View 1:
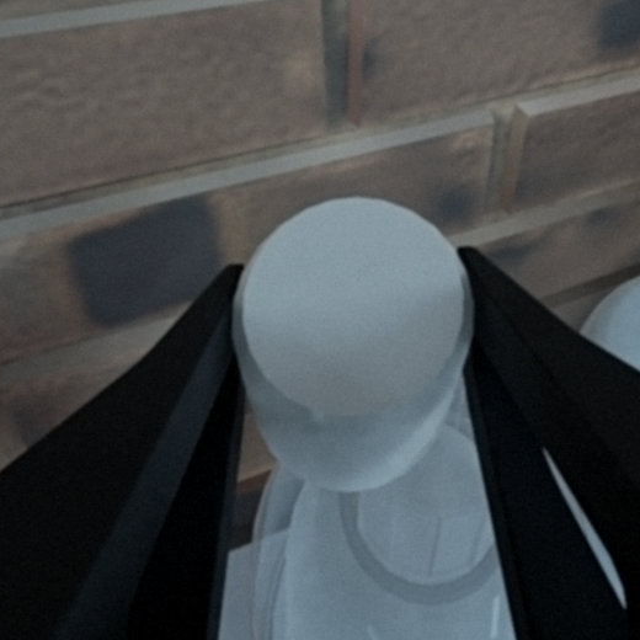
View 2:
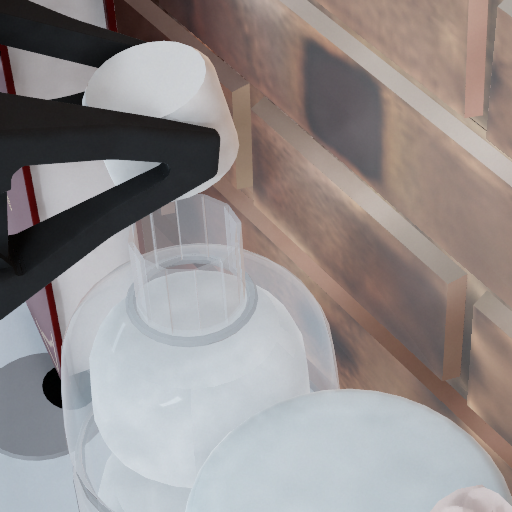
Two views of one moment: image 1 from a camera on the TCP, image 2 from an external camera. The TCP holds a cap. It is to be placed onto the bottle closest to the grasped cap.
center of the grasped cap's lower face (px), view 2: (174, 155)

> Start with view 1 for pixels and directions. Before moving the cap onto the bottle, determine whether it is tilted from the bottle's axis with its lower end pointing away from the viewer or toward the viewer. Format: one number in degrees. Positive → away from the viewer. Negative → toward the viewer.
+12

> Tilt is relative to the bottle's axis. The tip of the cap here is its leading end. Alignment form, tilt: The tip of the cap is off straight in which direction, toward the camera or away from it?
The tip is off straight by 12° away from the camera.
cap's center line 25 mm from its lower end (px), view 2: (148, 92)
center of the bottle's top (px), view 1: (435, 425)
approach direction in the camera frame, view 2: [0.04, 0.70, 0.72]
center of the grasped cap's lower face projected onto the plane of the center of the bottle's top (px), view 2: (178, 193)
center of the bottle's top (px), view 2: (184, 232)

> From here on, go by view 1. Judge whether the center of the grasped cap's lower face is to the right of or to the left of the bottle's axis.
left
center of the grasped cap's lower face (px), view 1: (352, 370)
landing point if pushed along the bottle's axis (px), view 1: (351, 415)
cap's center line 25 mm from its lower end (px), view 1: (352, 308)

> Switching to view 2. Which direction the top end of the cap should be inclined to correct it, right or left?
It should be inclined to the right.

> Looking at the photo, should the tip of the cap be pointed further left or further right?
It should be pointed further left.
